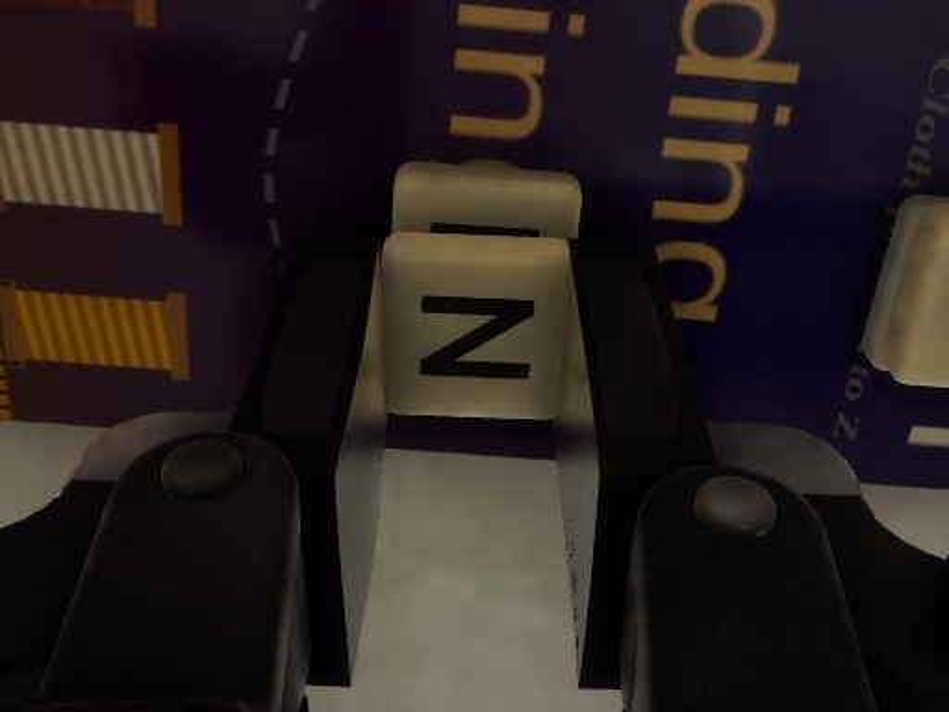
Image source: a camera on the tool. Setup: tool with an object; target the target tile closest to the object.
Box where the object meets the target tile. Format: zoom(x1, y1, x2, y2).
zoom(200, 50, 640, 490)
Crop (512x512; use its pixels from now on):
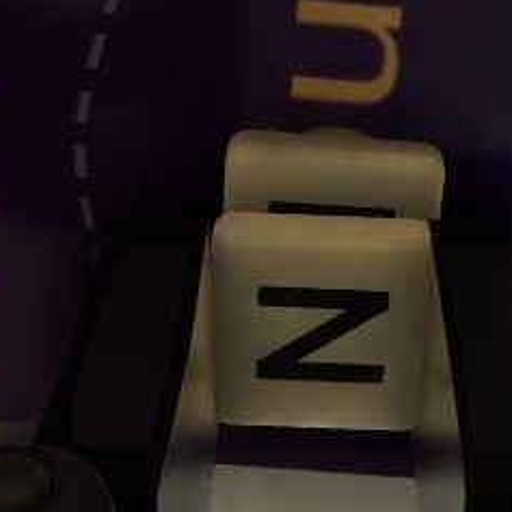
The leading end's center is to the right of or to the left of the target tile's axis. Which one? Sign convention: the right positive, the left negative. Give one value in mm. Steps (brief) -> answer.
Leading end at [321, 314], target tile at [328, 253]
Gap along the axis ≈ 2.7 mm
Pushed straight on, it lands at [321, 301]
Its miss has a component of 7.3 px to the left
Scale that way ≈ 11.07 px/mm
Offset = 7.3 / 11.07 = 0.7 mm
=> -0.7
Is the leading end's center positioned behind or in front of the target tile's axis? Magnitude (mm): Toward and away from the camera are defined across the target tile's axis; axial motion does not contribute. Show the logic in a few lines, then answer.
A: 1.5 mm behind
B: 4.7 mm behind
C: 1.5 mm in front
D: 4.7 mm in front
Leading end at [321, 314], target tile at [328, 253]
Gap along the axis ≈ 2.7 mm
Pushed straight on, it lands at [321, 301]
Its miss has a component of 48.0 px away from the viewer
Scale that way ≈ 10.14 px/mm
Offset = 48.0 / 10.14 = 4.7 mm
=> B
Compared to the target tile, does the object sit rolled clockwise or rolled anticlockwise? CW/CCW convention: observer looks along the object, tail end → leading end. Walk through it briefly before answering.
Across its leading end, its midline runs from [213, 310] to [428, 318]
Matched to the target tile, that would run from [213, 307] to [428, 322]
So it's rolled about 2° anticlockwise
=> Anticlockwise
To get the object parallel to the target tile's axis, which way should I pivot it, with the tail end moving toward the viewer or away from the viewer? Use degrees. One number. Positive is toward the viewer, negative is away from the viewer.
0
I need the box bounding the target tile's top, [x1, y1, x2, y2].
[216, 141, 449, 356]
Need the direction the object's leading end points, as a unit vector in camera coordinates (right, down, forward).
[0.01, -0.47, 0.88]
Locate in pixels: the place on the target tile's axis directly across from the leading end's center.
[328, 265]
